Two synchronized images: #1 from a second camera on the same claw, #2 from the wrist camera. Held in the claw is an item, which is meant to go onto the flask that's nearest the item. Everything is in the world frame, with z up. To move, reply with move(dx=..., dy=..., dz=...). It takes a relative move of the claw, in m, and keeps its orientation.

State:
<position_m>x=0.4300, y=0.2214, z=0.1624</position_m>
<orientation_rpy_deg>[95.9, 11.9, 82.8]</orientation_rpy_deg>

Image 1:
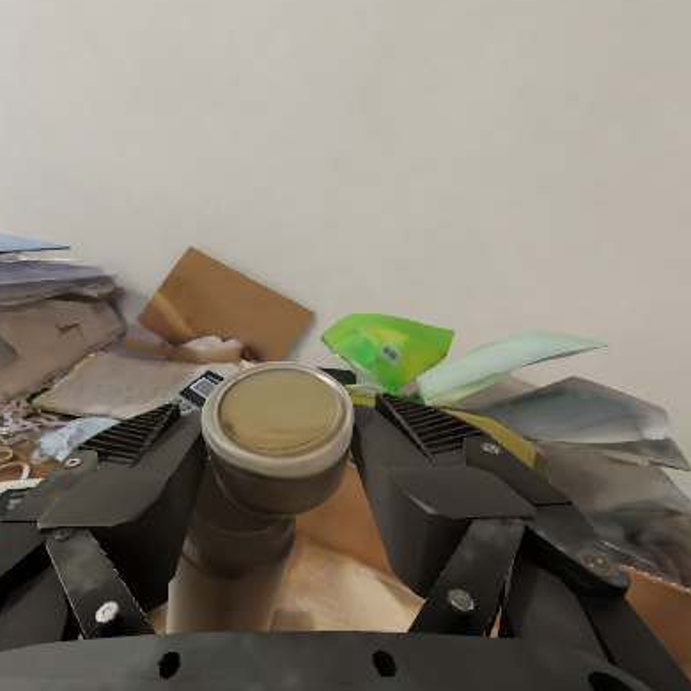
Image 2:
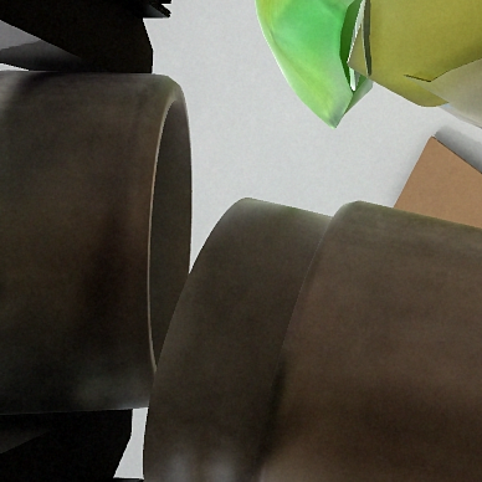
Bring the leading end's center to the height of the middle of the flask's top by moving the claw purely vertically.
move(dx=0.0000, dy=0.0000, dz=-0.0147)
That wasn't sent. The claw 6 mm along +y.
move(dx=0.0000, dy=0.0060, dz=0.0000)
